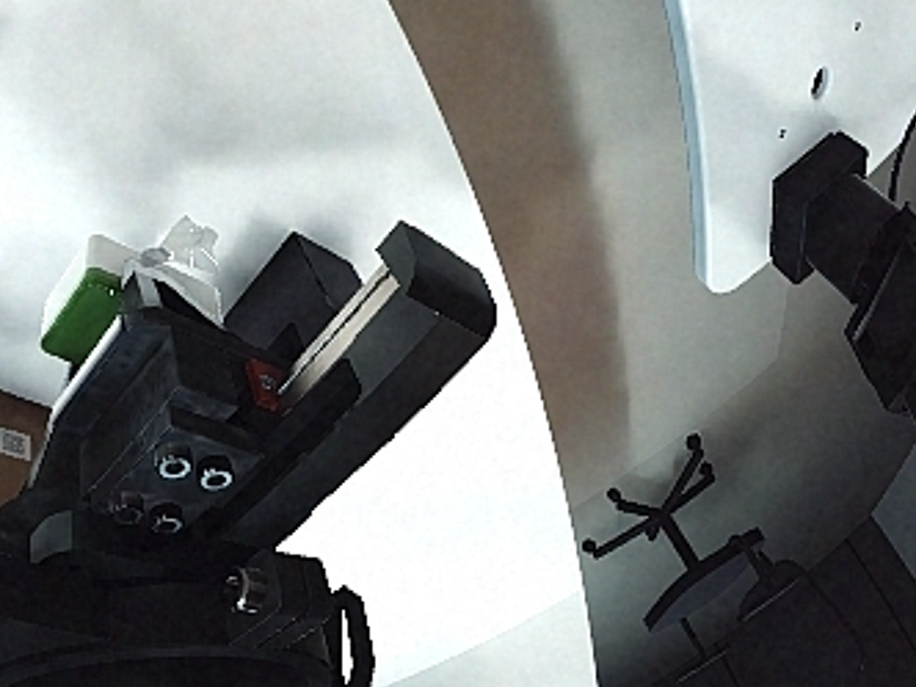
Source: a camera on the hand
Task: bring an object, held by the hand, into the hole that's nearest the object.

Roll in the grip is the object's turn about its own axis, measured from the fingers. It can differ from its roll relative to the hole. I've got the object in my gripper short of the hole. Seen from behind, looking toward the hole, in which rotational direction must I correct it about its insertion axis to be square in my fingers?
Counter-clockwise
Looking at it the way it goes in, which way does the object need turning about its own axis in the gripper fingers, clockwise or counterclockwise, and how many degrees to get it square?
6° counterclockwise
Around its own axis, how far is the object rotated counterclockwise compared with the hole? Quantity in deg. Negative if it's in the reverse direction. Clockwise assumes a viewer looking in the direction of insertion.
-7
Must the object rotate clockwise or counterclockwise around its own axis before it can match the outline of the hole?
counterclockwise
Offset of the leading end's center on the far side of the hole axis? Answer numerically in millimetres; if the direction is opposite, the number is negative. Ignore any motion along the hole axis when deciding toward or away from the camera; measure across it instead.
-2.0
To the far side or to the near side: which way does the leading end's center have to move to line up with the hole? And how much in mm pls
far side, 2.0 mm
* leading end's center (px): (194, 344)
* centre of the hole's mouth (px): (270, 376)
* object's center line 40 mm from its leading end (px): (76, 295)
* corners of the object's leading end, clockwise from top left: (220, 287), (227, 337), (167, 400), (165, 350)
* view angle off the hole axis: 56 deg
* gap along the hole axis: 31.6 mm
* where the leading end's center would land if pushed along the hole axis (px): (273, 377)
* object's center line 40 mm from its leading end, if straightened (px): (77, 295)
